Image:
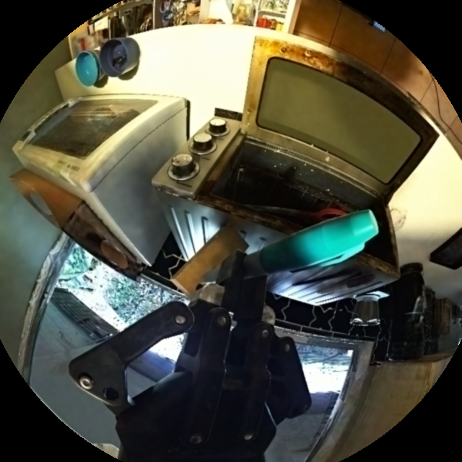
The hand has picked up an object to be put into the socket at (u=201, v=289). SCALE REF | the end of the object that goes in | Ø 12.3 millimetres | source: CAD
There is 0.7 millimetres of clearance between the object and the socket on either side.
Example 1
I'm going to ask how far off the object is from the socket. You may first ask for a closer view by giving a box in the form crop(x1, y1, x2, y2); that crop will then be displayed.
crop(150, 240, 250, 340)
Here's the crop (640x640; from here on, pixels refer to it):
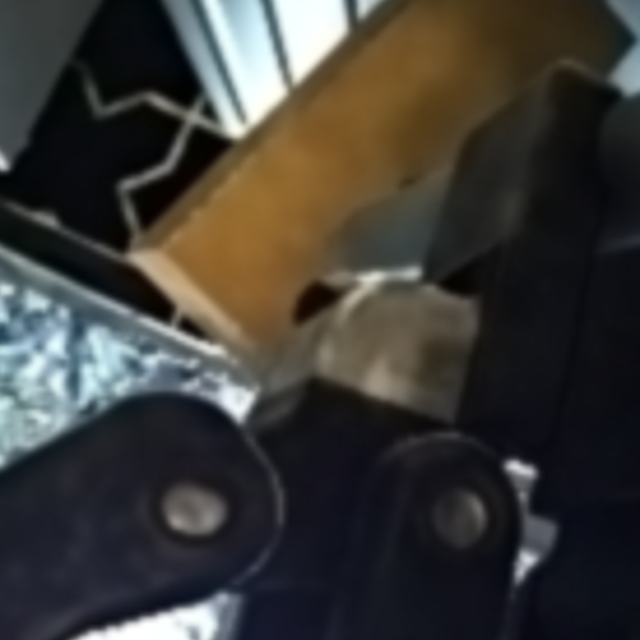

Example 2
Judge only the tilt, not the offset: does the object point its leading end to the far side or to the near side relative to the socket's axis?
Far side

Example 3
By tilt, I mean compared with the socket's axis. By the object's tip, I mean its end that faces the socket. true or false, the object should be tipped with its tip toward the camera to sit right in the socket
true

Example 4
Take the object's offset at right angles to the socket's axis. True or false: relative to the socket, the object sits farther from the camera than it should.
False

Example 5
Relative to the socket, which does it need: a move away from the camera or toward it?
away

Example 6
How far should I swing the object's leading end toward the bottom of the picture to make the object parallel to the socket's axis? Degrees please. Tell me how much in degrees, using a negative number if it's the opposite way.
-3

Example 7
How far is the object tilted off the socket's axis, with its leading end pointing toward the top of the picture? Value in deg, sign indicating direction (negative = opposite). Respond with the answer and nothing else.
-3
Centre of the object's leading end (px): [351, 250]
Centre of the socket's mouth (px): [331, 316]
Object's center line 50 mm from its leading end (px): [499, 211]
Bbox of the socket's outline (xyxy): [294, 278, 367, 355]
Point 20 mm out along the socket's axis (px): [376, 319]
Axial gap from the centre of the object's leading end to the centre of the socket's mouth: 22 mm
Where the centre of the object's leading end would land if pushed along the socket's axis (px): [304, 254]
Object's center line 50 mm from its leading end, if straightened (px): [512, 235]
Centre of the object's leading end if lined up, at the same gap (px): [381, 319]
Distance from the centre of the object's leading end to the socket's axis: 12 mm
